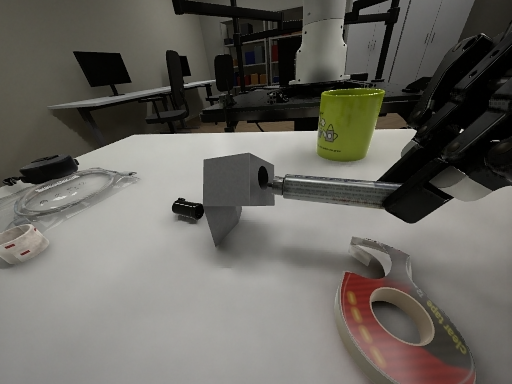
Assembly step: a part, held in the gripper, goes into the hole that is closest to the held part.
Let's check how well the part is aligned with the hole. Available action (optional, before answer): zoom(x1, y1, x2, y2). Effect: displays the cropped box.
zoom(240, 120, 360, 240)
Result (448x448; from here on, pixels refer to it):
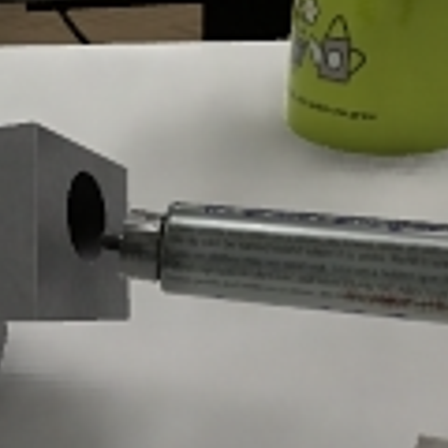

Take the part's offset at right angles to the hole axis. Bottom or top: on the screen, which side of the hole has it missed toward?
bottom

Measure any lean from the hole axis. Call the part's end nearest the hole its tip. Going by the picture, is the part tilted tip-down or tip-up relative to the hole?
tip-up

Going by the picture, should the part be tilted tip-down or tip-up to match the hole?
tip-down

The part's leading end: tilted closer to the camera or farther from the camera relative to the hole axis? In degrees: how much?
Closer, 13.9°

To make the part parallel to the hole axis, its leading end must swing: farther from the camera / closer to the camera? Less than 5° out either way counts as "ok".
Farther

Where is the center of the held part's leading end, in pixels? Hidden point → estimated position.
(99, 239)

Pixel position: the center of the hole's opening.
(87, 217)

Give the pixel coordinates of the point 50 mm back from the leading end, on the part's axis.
(358, 264)

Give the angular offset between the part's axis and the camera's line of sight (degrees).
80.1°

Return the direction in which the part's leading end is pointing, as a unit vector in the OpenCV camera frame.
[-0.97, -0.10, 0.22]

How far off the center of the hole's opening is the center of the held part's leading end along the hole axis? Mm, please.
3.1 mm

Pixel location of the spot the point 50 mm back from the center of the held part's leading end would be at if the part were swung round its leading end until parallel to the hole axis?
(364, 224)

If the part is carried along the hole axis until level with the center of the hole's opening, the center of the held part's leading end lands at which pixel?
(85, 240)
